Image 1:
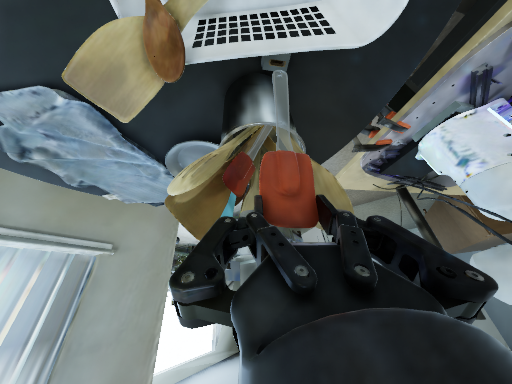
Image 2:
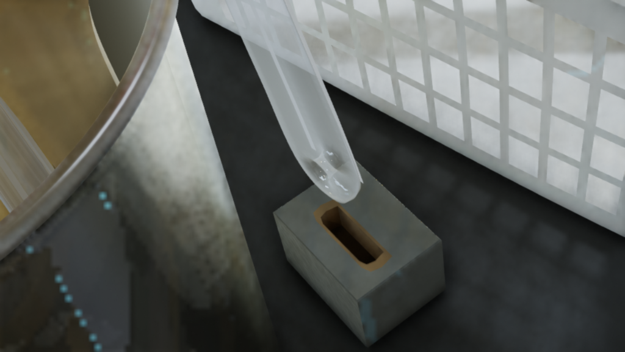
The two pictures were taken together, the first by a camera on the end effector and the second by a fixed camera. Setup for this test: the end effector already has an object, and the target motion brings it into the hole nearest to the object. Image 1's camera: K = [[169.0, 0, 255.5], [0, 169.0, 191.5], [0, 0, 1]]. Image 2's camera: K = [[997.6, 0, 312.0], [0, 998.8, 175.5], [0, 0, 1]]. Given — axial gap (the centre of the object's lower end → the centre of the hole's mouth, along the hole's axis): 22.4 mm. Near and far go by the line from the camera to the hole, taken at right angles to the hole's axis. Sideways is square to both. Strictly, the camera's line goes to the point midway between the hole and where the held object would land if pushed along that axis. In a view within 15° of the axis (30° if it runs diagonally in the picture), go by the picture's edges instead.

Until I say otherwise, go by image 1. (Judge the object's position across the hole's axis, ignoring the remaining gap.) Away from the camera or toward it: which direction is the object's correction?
Toward the camera.
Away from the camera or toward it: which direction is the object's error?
Away from the camera.
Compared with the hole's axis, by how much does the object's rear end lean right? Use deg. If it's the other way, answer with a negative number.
-6.7
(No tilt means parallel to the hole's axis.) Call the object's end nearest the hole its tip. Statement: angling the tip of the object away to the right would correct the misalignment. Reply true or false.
false
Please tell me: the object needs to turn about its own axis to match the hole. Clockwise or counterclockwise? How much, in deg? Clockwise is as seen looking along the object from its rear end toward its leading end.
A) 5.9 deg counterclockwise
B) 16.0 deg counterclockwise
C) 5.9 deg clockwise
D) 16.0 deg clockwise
C
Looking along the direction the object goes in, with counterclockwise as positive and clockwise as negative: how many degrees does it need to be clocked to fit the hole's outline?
-5.9°
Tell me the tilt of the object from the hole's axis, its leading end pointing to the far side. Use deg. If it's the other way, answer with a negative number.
-1.6
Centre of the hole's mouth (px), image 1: (277, 63)
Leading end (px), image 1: (279, 71)
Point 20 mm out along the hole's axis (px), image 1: (279, 69)
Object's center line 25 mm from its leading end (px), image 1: (280, 80)
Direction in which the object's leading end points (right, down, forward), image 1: [0.02, -0.89, 0.46]
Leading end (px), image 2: (336, 193)
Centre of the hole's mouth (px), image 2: (350, 235)
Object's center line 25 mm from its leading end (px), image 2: (312, 135)
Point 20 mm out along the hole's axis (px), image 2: (342, 194)
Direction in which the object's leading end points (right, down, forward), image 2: [0.26, 0.61, 0.75]
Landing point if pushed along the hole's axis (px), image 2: (346, 239)
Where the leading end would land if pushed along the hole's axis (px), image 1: (277, 64)
